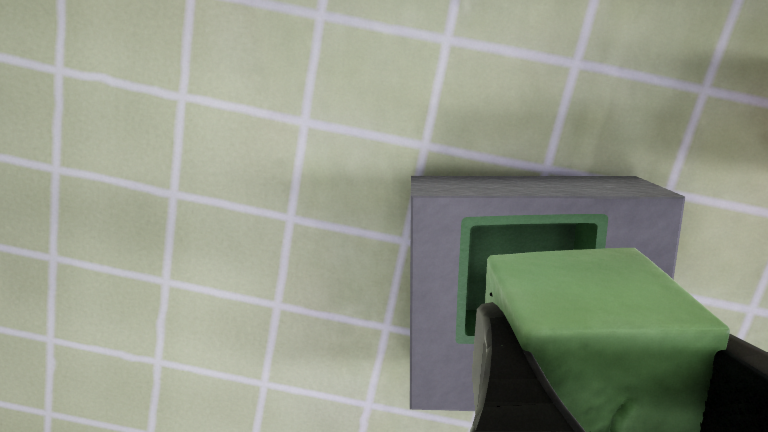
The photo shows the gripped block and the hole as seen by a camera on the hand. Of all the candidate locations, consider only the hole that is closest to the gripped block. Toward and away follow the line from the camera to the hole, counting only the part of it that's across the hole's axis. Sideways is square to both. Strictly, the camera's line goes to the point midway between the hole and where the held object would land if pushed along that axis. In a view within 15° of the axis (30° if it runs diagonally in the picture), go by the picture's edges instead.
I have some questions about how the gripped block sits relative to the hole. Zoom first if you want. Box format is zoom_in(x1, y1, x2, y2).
zoom_in(330, 42, 720, 432)
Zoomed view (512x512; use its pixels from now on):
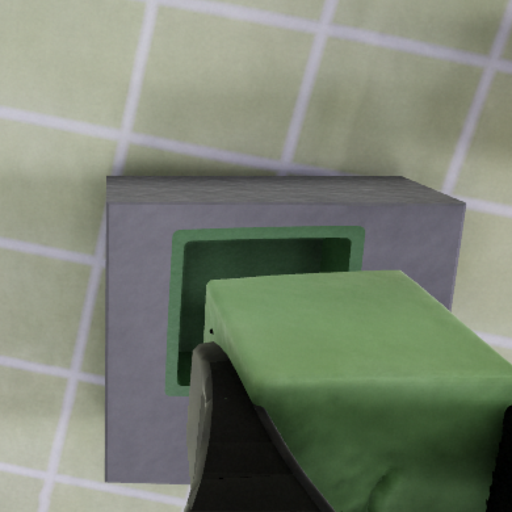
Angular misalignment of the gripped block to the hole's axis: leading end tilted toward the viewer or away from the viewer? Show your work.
Leading end at [297, 360]
30 mm back along its center line: [366, 461]
If it were straight, that would be at [354, 454]
The difference has a component of 12.1 px away from the viewer
At about 6.27 px/mm, that's 12.1 / 6.27 = 1.9 mm
Its tail end leans asin(1.9 / 30) = 4° that way, so its leading end points toward the viewer
So: Toward
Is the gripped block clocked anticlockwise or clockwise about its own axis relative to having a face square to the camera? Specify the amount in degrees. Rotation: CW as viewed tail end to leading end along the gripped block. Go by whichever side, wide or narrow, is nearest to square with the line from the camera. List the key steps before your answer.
Across its leading end, its midline runs from [201, 362] to [393, 358]
Square to the camera, that would run from [215, 409] to [382, 309]
So it's rolled about 34° clockwise
So: 34° clockwise
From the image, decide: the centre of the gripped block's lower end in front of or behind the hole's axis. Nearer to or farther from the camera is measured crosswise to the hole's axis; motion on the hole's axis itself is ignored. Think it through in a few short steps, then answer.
Leading end at [297, 360], hole at [261, 314]
Gap along the axis ≈ 43.1 mm
Pushed straight in, it lands at [249, 283]
Its miss has a component of 32.7 px toward the viewer
Scale that way ≈ 3.79 px/mm
Offset = 32.7 / 3.79 = 8.6 mm
So: In front
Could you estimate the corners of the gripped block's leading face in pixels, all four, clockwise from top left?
[204, 274], [404, 269], [382, 440], [197, 444]
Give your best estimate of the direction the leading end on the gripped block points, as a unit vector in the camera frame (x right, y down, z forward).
[0.00, -0.29, 0.96]
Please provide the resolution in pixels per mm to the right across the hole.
4.1
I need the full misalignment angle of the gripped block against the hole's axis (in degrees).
4
